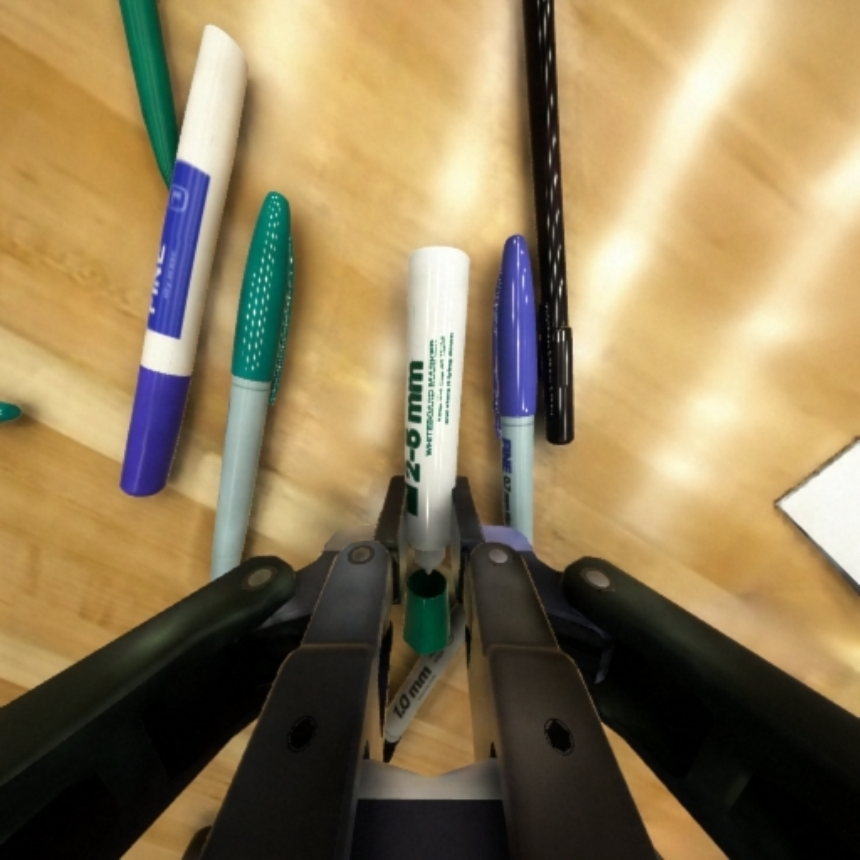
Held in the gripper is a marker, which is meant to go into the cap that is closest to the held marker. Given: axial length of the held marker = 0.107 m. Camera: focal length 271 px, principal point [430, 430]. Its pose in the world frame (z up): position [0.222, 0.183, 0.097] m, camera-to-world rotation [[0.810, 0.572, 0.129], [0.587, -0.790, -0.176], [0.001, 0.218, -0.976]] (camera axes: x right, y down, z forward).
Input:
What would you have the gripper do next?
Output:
Move the marker 2 mm towards the camera. Then guide it straight in.
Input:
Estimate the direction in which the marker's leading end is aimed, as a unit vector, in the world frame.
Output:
[0.56, -0.83, -0.01]
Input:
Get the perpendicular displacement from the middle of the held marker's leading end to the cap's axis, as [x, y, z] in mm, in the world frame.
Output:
[-0.4, -0.3, 1.8]
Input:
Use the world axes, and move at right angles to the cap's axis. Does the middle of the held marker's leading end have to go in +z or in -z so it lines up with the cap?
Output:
+z
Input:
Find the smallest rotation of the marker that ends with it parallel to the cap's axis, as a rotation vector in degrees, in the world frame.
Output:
[0, 0, 0]
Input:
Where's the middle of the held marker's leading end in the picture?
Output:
[428, 573]
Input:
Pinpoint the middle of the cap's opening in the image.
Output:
[427, 582]
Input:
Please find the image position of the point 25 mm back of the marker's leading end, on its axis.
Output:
[430, 514]
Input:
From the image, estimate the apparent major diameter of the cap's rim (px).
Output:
37
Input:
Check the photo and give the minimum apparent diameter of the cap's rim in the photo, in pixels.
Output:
29
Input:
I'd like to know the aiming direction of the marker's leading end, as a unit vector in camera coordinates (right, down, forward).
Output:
[-0.03, 0.97, 0.23]
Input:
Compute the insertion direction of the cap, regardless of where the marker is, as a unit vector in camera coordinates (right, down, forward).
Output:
[-0.03, 0.97, 0.22]
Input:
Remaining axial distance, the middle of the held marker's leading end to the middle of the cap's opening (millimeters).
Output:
3 mm
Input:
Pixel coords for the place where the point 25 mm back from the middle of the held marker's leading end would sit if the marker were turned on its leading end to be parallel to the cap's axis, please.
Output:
[430, 513]
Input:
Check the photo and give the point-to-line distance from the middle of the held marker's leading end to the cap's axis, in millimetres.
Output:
2
